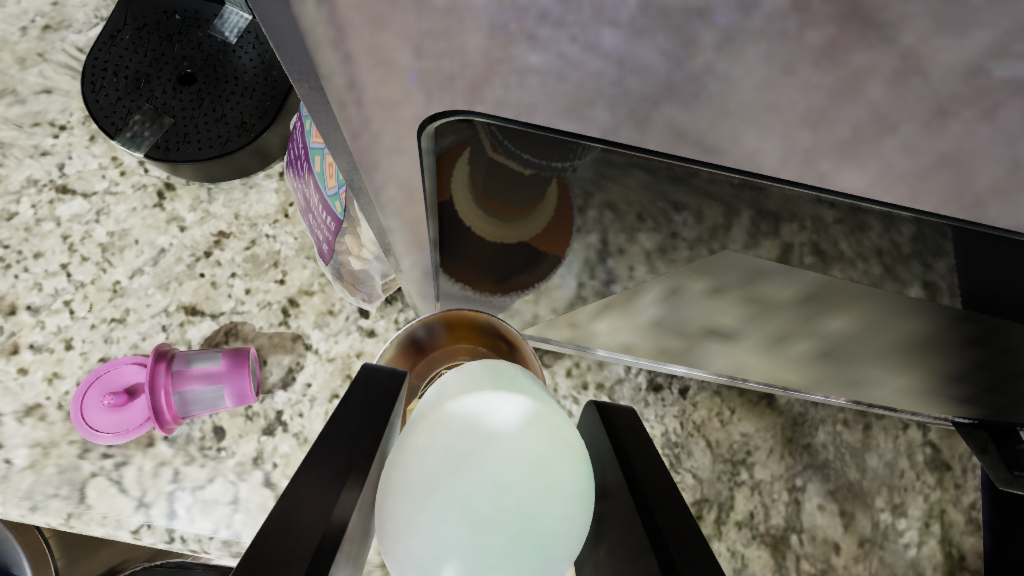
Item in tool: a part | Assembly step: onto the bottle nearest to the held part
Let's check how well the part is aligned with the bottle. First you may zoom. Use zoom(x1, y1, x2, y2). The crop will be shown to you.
zoom(310, 276, 610, 576)
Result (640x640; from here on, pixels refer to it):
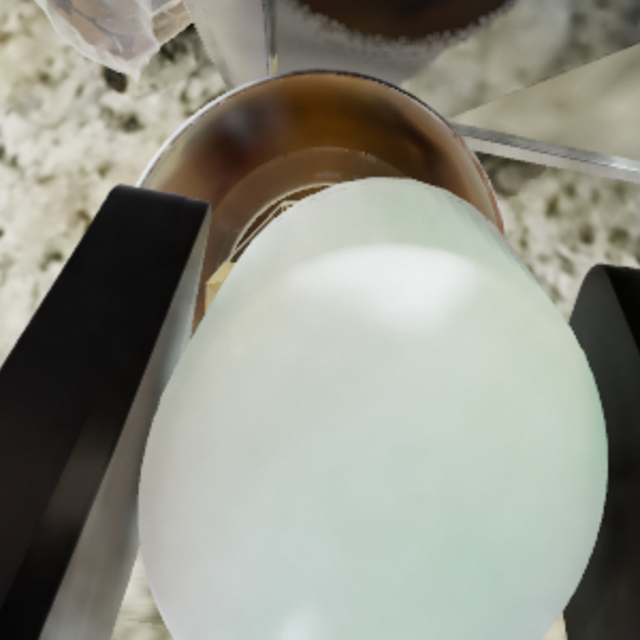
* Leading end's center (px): (374, 346)
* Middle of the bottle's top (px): (334, 330)
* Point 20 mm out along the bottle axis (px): (349, 376)
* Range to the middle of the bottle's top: 8.5 cm
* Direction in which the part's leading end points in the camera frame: [-0.13, 0.06, 0.99]

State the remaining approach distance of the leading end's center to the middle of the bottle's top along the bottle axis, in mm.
Unclear when looking along the axis: about 1 to 12 mm. A look from the side would settle it.
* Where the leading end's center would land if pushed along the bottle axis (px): (370, 339)
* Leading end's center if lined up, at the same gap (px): (336, 337)
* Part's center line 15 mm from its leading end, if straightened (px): (395, 383)

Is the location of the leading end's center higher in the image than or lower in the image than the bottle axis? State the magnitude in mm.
0.9 mm lower

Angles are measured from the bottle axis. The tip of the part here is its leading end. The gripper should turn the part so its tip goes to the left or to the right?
So the tip goes to the left.

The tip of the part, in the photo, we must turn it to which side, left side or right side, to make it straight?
left

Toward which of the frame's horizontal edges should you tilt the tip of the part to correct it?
Toward the bottom edge

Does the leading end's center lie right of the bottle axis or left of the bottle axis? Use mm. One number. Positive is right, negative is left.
3.5

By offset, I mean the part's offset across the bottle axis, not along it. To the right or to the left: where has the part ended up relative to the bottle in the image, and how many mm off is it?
To the right, 3.5 mm
